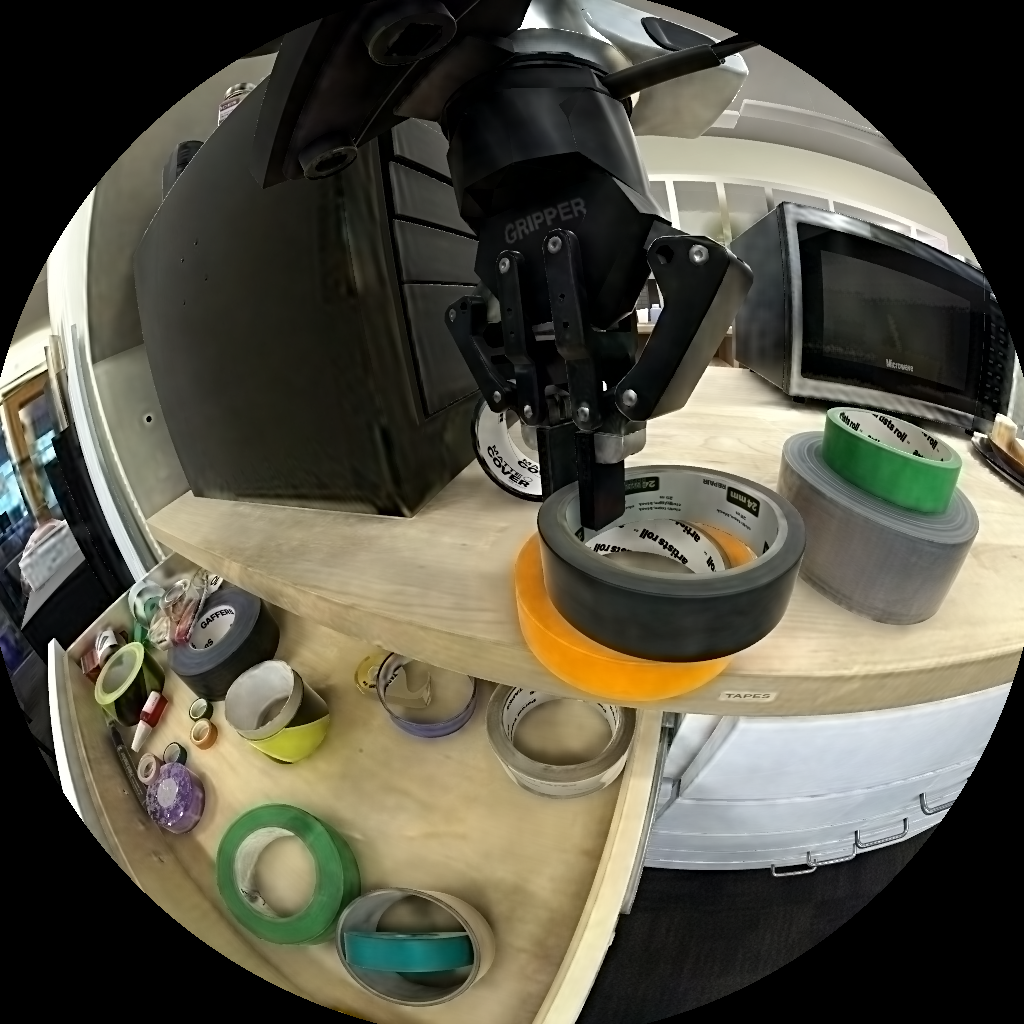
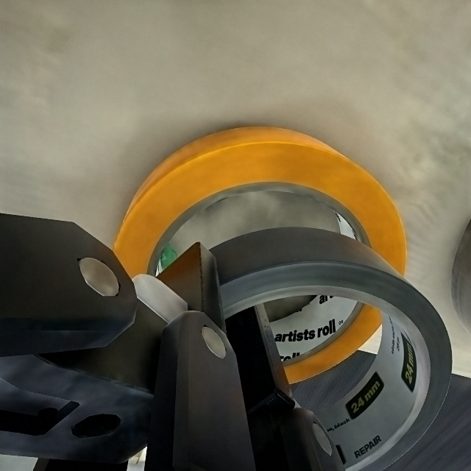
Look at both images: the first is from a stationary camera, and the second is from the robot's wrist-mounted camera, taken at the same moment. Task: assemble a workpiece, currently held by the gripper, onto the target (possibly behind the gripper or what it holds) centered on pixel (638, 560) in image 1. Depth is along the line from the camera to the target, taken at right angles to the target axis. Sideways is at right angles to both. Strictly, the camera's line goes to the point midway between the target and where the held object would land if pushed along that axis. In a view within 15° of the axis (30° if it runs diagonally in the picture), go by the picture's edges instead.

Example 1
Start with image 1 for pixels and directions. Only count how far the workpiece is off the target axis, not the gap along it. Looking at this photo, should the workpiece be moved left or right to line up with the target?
It should be moved left.

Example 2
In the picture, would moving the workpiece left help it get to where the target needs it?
Yes

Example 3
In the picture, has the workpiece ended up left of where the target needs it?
No

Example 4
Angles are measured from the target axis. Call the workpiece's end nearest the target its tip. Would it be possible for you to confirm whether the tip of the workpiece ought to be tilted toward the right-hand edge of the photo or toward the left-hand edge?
It ought to be tilted toward the left-hand edge.

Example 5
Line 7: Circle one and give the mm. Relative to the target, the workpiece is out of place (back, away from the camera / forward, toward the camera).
Forward, toward the camera, 14 mm

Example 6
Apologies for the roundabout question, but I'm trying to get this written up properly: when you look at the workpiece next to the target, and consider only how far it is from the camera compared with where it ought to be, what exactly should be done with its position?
Move it farther from the camera

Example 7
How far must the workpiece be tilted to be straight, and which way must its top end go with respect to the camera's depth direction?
4.6 degrees, top end toward the camera

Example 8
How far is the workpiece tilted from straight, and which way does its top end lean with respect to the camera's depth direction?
4.6 degrees, top end away from the camera

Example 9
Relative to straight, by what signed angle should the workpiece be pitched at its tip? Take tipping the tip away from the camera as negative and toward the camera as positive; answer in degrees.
-4.6°
